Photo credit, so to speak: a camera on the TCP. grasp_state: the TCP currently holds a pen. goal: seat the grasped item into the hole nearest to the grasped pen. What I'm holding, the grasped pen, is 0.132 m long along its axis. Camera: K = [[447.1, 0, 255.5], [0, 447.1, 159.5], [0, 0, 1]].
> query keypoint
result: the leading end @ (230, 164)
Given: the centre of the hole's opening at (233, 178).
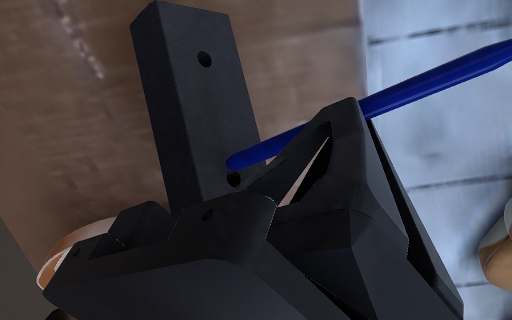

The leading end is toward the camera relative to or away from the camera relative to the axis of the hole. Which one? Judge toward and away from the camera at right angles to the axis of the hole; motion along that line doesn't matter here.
Toward

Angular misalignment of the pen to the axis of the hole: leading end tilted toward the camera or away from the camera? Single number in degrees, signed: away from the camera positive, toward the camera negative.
-7

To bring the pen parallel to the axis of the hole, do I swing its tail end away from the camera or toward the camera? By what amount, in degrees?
Toward, 7°

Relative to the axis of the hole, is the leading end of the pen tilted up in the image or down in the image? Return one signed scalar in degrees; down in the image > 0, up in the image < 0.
0
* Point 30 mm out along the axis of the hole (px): (277, 162)
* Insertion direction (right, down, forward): [-0.67, 0.26, 0.69]
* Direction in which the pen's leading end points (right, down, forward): [-0.74, 0.30, 0.60]
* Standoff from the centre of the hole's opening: 8.3 mm
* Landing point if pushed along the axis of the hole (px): (219, 169)
